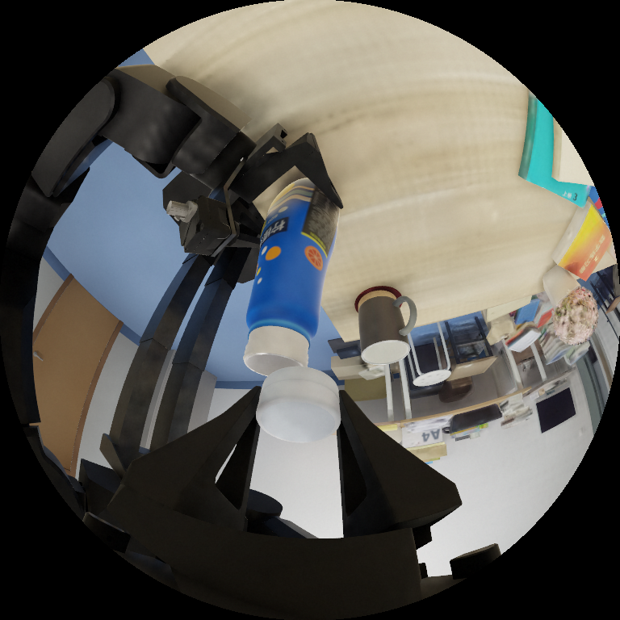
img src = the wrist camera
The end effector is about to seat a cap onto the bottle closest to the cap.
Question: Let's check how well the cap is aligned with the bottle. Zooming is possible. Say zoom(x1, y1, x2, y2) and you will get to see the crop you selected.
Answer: zoom(210, 330, 400, 520)
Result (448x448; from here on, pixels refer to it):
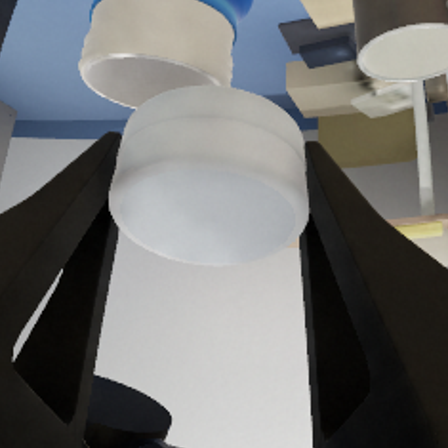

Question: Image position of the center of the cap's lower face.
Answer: (213, 150)

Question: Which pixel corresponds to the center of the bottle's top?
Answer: (153, 87)

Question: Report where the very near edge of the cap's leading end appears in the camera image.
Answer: (226, 84)

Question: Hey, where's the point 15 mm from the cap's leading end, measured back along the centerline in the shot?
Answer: (208, 202)

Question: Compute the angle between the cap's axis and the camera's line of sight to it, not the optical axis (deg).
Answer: 49

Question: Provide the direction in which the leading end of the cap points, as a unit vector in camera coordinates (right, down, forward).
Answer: [0.02, -0.44, 0.90]

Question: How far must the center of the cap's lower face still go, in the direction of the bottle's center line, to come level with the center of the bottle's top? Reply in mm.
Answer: 11.6 mm

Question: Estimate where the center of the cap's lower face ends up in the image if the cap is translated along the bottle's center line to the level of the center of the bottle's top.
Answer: (217, 103)

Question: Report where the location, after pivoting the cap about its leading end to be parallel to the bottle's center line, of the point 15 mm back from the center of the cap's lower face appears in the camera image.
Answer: (207, 213)

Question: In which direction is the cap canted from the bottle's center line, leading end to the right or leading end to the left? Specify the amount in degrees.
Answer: 1 deg right

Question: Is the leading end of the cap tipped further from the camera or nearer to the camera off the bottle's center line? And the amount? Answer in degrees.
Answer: 25 deg further

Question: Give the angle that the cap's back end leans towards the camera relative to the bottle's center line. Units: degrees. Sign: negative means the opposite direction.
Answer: 25

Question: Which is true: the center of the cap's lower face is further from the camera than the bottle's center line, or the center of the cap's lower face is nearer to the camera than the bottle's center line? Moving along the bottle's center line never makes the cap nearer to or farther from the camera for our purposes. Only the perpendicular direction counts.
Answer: further

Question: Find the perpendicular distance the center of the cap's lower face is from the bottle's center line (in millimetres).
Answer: 16.0
